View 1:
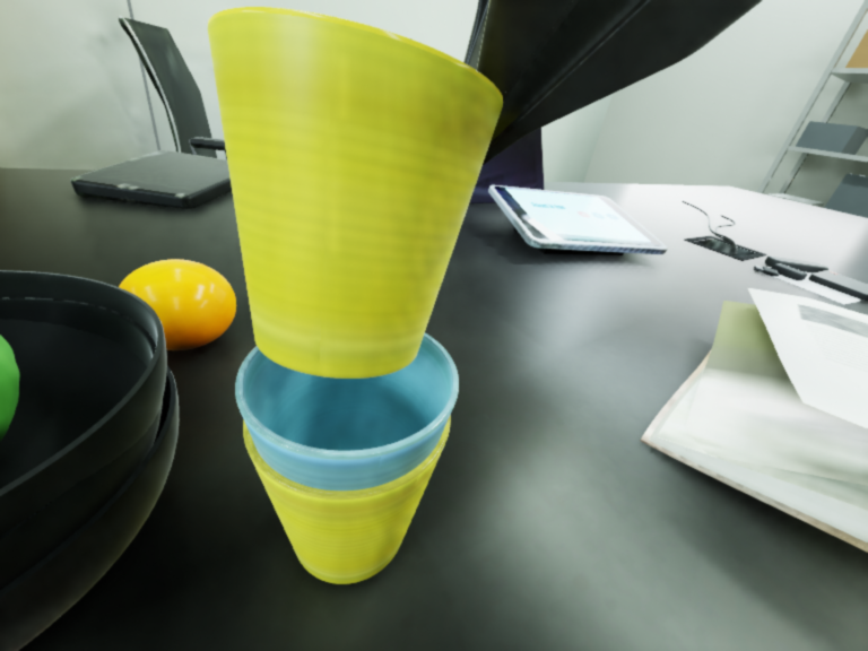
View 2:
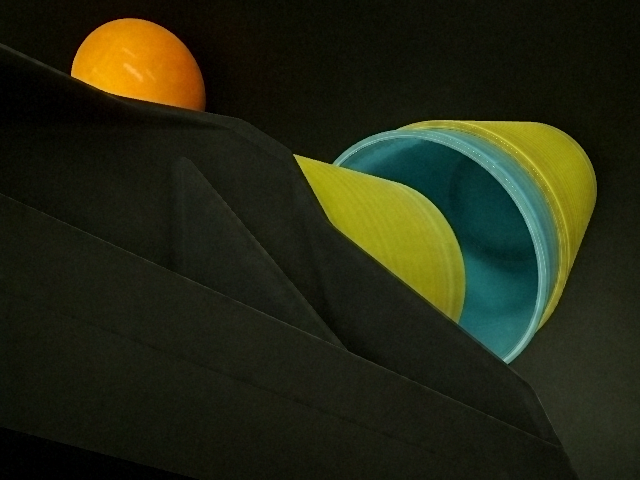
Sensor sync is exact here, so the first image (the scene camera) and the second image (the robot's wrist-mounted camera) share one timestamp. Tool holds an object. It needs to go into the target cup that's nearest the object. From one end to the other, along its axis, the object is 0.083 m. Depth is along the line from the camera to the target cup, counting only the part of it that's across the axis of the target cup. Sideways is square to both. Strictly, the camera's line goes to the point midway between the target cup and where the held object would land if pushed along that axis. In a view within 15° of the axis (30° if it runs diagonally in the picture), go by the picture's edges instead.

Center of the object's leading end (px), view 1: (340, 343)
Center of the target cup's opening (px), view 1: (354, 368)
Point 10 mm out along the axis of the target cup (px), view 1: (354, 346)
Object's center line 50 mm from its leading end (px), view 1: (356, 197)
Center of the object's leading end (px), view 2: (381, 275)
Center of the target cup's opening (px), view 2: (412, 262)
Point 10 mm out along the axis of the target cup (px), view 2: (396, 273)
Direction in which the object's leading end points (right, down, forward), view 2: [0.64, -0.07, 0.76]
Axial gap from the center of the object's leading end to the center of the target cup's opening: 9.6 mm
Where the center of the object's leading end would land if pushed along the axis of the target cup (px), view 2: (397, 264)
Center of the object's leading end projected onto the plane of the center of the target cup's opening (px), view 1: (340, 364)

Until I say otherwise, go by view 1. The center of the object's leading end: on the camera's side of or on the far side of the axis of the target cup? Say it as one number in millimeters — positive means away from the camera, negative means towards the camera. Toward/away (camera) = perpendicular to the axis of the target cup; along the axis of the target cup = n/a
2.3

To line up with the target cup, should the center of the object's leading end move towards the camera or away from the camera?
Towards

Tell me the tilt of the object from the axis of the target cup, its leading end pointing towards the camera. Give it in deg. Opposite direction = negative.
11.7

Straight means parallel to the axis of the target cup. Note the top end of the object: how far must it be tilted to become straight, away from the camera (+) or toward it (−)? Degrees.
-11.7°
